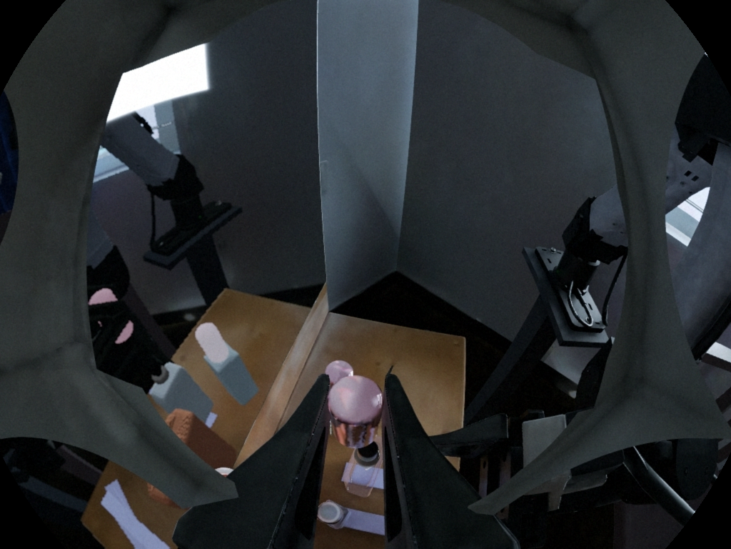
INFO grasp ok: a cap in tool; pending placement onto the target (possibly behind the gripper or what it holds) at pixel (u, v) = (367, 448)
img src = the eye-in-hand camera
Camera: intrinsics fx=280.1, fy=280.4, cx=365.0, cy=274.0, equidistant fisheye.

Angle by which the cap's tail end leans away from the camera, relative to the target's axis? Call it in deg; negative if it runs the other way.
0
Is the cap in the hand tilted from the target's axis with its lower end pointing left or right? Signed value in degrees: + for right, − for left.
0
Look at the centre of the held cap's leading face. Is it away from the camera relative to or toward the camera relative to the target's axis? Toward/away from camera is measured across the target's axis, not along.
Toward
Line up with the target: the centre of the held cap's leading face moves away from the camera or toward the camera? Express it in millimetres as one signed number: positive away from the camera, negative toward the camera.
3
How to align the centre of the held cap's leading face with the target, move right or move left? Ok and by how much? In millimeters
Right, 6 mm
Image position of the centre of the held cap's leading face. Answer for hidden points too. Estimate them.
(355, 427)
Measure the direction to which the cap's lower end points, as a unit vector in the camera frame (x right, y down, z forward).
[-0.03, 0.77, 0.63]
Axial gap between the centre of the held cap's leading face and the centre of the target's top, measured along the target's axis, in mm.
42 mm
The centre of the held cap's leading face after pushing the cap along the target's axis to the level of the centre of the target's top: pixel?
(355, 451)
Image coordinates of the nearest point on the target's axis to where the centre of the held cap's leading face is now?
(371, 422)
